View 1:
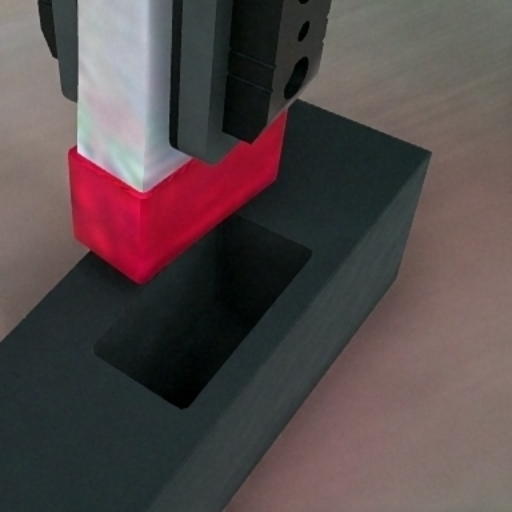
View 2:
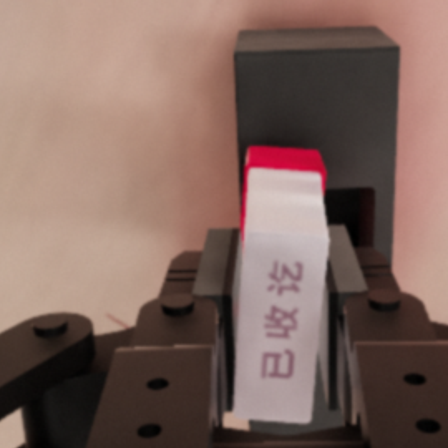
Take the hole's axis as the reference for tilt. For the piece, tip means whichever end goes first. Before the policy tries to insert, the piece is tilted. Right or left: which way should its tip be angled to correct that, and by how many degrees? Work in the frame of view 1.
Right, 3 degrees
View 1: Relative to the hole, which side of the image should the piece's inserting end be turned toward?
Right
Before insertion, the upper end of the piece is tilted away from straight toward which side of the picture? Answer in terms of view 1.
Right
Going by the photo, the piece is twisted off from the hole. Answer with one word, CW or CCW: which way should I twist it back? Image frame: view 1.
CCW
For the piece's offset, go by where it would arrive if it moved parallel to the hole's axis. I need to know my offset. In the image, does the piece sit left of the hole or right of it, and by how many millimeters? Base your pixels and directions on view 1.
Left of it, 4.8 mm
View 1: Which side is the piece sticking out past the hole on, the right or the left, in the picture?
left
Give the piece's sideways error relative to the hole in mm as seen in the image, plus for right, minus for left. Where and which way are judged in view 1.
-4.8 mm
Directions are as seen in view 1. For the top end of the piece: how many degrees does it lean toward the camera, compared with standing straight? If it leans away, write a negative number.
-5°
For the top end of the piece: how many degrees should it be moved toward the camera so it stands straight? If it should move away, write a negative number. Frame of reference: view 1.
+5°
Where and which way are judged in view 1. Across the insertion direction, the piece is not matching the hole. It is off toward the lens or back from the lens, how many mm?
Back from the lens, 18.7 mm.
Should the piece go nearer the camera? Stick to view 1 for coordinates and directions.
Yes
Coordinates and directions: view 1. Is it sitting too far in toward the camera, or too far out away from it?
Too far out away from it
